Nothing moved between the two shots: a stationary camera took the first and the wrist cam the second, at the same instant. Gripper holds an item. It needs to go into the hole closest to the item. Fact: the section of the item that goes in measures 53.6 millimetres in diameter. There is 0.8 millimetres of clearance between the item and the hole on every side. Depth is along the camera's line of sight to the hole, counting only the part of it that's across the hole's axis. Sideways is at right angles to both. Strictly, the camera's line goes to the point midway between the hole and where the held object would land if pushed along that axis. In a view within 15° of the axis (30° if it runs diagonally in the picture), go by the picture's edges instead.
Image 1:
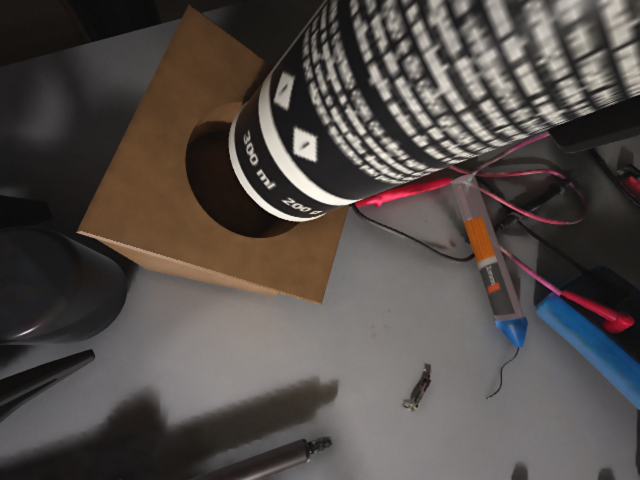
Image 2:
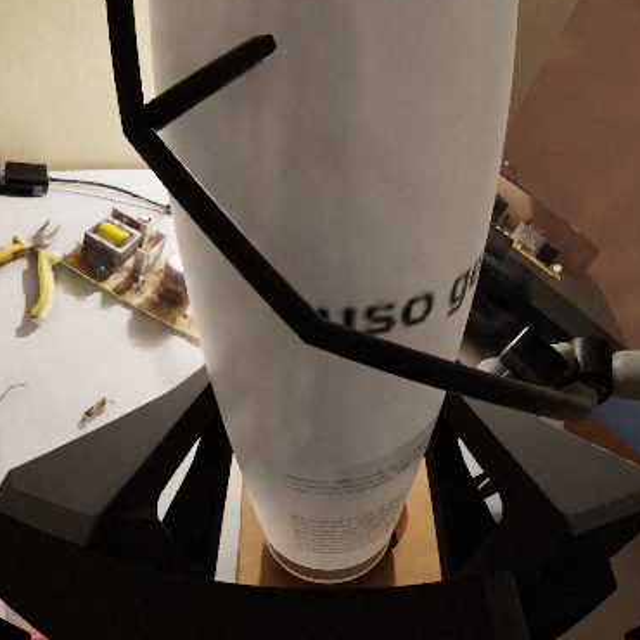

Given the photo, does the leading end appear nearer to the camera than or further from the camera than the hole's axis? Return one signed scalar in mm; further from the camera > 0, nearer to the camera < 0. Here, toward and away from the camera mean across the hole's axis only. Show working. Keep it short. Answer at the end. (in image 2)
Image 2: leading end at (327, 527), hole at (347, 513)
Image 1: leading end at (290, 159), hole at (259, 170)
Let g be the gap along the axis, d the offset away from image 2's camera, and s the offset to the right in image 2
s ≈ -7.8 mm
In image 2 it looks -7.6 mm out along the axis: 0.51 g + 0.86 d + 0.03 s = -7.6
In image 1 it looks 13.5 mm out along the axis: 0.43 g - 0.84 d - 0.33 s = 13.5
Solving: g = 4.0 mm, d = -10.9 mm
Answer: -10.9
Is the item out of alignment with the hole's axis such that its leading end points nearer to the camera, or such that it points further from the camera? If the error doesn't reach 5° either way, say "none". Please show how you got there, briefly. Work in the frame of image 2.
If it were straight, the item would be seen about 28° from end-on
It's seen about 19° from end-on
Its tail end leans 28 - 19 = 9° nearer to the camera, so its leading end points further from the camera
Answer: Further
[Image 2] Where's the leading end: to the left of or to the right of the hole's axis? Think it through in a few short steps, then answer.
Leading end at (327, 527), hole at (347, 513)
Gap along the axis ≈ 4.1 mm
Pushed straight in, it lands at (327, 531)
Its miss has a component of 17.6 px to the left
Scale that way ≈ 2.27 px/mm
Offset = 17.6 / 2.27 = 7.8 mm
Answer: Left
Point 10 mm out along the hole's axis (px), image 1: (268, 164)
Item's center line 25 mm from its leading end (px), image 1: (327, 132)
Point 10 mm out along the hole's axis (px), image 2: (348, 502)
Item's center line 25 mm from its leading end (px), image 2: (328, 507)
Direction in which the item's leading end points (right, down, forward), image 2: [-0.01, 0.89, 0.46]
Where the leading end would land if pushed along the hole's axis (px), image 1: (286, 162)
